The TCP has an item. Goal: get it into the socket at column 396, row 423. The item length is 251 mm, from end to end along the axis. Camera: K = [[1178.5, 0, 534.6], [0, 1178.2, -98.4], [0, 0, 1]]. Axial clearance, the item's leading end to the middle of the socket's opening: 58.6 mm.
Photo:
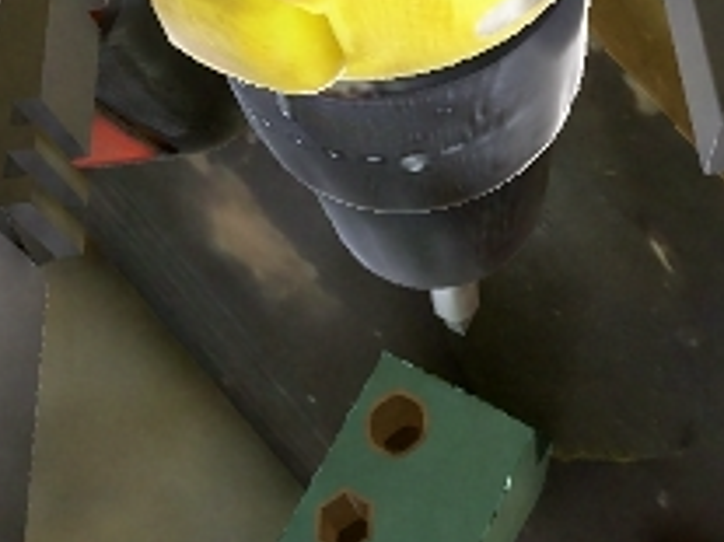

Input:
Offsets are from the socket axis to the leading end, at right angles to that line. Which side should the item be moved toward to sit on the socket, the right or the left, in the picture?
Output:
left
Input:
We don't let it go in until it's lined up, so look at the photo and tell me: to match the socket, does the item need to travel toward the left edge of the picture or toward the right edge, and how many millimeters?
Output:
Toward the left edge, 20.4 mm
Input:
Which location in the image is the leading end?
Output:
(462, 330)
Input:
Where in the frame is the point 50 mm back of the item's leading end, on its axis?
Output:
(443, 238)
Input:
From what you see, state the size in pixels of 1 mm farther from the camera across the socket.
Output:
4.0
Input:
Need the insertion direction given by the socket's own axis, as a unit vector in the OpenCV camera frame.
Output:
[0.01, 0.63, 0.78]
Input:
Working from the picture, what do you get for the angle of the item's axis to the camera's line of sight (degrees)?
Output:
19.5°
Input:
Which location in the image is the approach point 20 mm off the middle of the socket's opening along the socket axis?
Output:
(388, 400)
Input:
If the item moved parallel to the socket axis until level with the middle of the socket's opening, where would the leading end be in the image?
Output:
(475, 408)
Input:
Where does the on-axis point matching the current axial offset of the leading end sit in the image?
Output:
(368, 348)
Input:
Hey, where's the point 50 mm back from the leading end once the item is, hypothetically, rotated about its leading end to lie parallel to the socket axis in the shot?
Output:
(445, 239)
